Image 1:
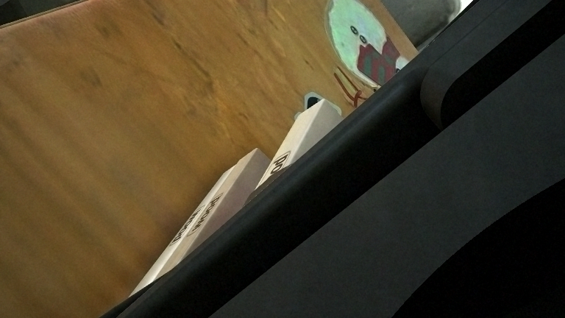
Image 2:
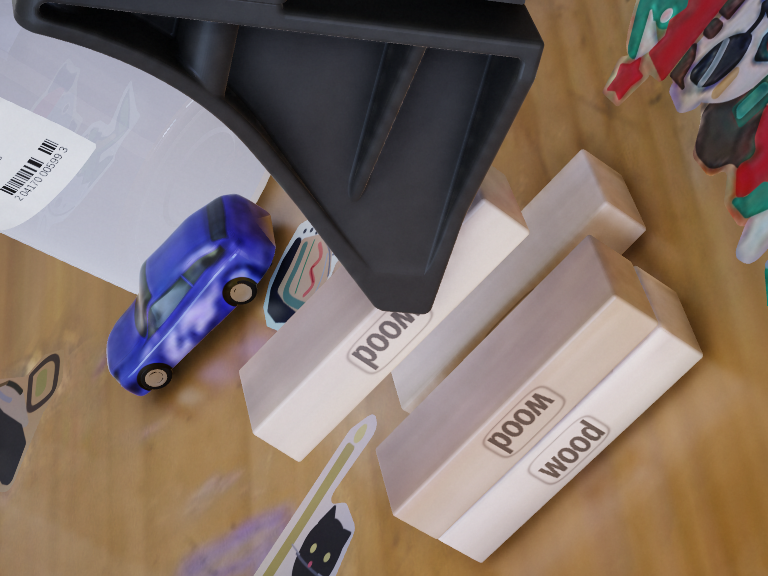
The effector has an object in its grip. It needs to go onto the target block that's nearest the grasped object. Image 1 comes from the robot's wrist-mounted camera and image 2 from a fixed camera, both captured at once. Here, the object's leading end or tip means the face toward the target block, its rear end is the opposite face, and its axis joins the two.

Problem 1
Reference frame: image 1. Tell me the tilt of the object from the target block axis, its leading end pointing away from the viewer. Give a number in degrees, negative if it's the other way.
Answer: +1
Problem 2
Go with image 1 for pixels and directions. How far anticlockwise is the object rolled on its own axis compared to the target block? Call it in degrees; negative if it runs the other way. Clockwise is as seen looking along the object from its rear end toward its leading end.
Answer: +2
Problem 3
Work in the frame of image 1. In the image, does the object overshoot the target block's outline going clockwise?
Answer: No.
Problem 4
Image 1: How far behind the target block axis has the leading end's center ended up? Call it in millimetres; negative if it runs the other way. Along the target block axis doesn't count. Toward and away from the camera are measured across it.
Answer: -0.3
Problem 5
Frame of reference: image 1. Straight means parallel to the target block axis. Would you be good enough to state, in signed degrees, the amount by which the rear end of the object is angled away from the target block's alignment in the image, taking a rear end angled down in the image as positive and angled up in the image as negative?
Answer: +2°
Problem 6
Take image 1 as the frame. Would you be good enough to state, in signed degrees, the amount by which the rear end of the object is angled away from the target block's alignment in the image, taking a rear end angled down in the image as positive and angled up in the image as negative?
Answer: +2°
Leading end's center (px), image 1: [284, 207]
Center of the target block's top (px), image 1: [239, 229]
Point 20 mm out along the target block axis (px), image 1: [271, 213]
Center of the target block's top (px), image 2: [489, 374]
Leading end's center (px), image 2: [403, 320]
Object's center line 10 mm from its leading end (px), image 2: [370, 298]
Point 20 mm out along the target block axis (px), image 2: [425, 335]
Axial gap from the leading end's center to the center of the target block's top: 27.0 mm
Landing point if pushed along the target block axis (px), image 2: [490, 373]
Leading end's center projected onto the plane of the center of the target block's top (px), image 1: [239, 230]
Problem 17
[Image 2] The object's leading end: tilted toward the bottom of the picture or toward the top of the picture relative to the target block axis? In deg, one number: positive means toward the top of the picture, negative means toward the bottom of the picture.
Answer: -2
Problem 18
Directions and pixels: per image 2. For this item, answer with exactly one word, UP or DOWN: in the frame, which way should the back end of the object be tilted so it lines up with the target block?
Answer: DOWN
